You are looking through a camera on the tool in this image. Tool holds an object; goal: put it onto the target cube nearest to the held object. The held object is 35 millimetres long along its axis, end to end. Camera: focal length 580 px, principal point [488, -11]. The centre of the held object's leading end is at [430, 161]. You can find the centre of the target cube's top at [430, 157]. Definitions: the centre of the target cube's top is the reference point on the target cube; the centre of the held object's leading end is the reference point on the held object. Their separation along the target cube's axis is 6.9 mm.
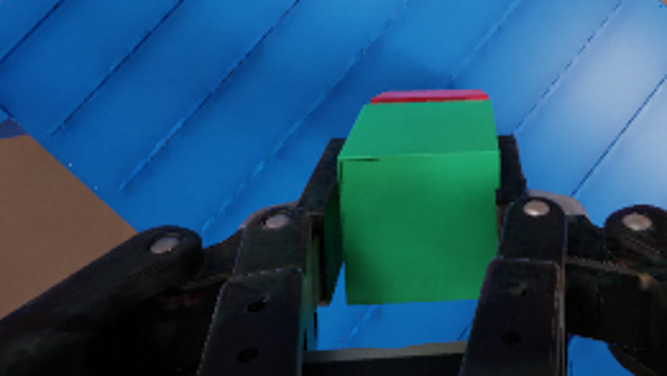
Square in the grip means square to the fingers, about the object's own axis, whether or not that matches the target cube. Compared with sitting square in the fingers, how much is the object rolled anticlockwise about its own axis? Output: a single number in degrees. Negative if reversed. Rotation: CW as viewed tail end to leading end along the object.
-1
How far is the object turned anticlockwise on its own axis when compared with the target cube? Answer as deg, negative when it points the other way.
+1
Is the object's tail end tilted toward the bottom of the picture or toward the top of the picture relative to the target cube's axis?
down
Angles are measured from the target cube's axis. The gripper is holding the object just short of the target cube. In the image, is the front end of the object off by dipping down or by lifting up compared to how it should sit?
up
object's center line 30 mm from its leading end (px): [423, 218]
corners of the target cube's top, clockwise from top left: [369, 98], [489, 94], [492, 218], [369, 223]
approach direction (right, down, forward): [-0.07, 0.12, 0.99]
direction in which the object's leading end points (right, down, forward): [-0.04, -0.14, 0.99]
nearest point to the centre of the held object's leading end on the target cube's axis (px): [430, 162]
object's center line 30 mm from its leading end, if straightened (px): [426, 184]
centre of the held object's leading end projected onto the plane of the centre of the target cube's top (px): [430, 157]
